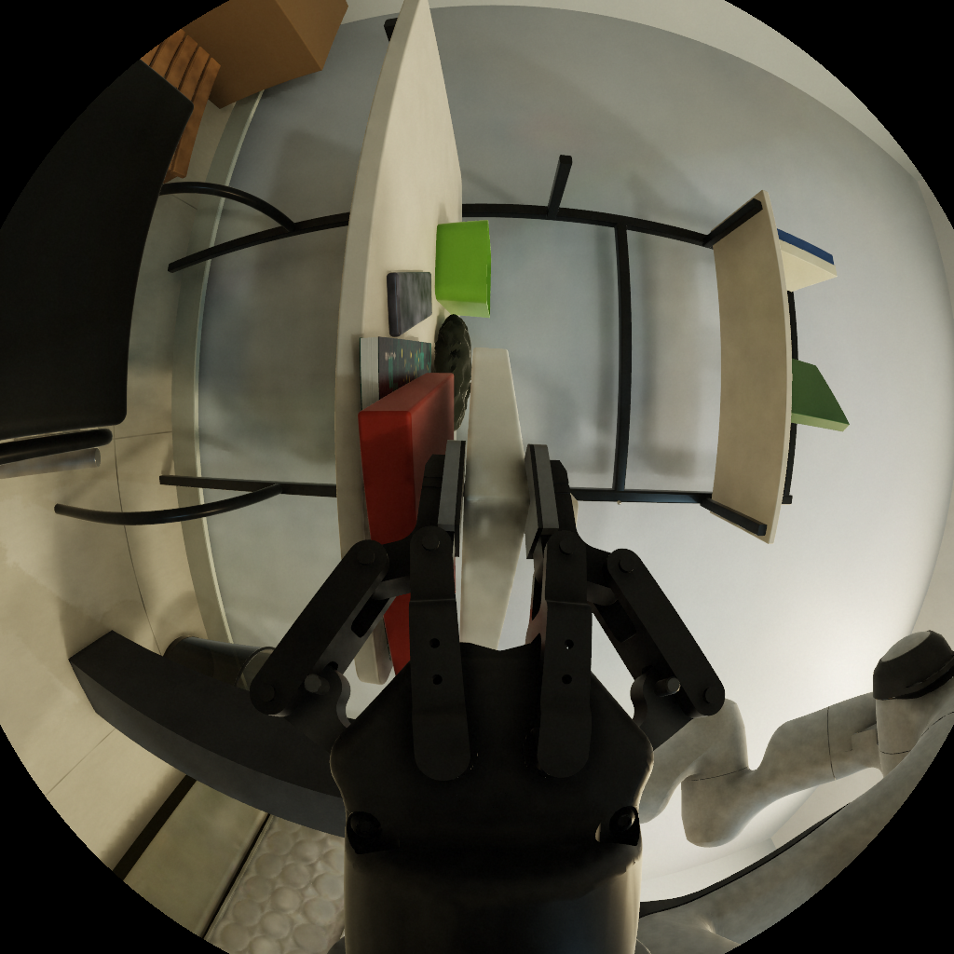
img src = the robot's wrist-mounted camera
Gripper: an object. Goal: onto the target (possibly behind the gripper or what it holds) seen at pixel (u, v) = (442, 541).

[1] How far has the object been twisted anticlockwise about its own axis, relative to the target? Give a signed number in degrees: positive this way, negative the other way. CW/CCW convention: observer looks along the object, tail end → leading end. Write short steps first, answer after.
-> Across its leading end, its midline runs from (459, 631) to (467, 464)
Matched to the target, that would run from (460, 605) to (466, 488)
So it's rolled about 18° anticlockwise
Final answer: 18
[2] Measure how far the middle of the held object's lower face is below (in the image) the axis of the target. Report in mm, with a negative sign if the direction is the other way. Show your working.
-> Leading end at (464, 532), target at (442, 541)
Gap along the axis ≈ 15.0 mm
Pushed straight on, it lands at (441, 531)
Its miss has a component of 9.9 px toward the top of the picture
Scale that way ≈ 1.48 px/mm
Offset = 9.9 / 1.48 = 6.7 mm
Final answer: -6.7
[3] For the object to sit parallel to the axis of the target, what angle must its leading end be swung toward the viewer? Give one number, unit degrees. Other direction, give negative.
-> -4
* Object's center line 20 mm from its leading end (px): (494, 533)
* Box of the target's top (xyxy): [410, 372, 456, 716]
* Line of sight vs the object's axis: 90°
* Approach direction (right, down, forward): [-1.00, -0.04, 0.05]
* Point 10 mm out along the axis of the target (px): (457, 541)
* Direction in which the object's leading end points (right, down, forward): [-1.00, -0.05, -0.02]
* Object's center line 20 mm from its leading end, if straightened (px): (494, 533)
